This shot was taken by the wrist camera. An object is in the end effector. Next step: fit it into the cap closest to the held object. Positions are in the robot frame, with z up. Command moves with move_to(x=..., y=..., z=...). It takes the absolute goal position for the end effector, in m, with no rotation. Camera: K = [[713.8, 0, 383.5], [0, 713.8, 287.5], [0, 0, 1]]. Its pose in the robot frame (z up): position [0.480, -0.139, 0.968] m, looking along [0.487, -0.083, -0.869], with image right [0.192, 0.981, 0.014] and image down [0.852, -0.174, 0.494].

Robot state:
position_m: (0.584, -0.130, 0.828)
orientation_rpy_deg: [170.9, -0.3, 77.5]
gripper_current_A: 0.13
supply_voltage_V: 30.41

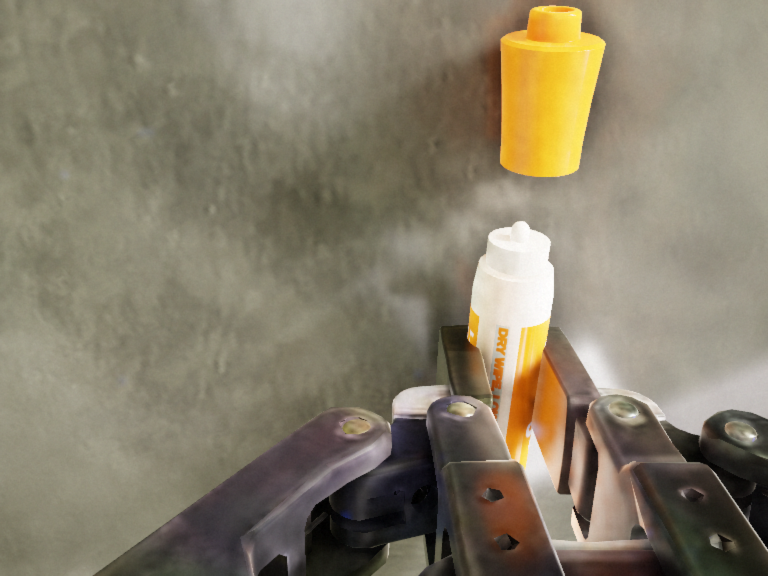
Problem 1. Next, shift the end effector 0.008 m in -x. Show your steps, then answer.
Now at (0.584, -0.130, 0.828)
Move by (-0.008, 0.000, 0.000)
x: 0.584 - 0.008 = 0.576
y: -0.130 + 0.000 = -0.130
z: 0.828 + 0.000 = 0.828
Answer: move_to(x=0.576, y=-0.130, z=0.828)
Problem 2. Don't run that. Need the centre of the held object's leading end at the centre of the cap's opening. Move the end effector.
move_to(x=0.573, y=-0.125, z=0.825)
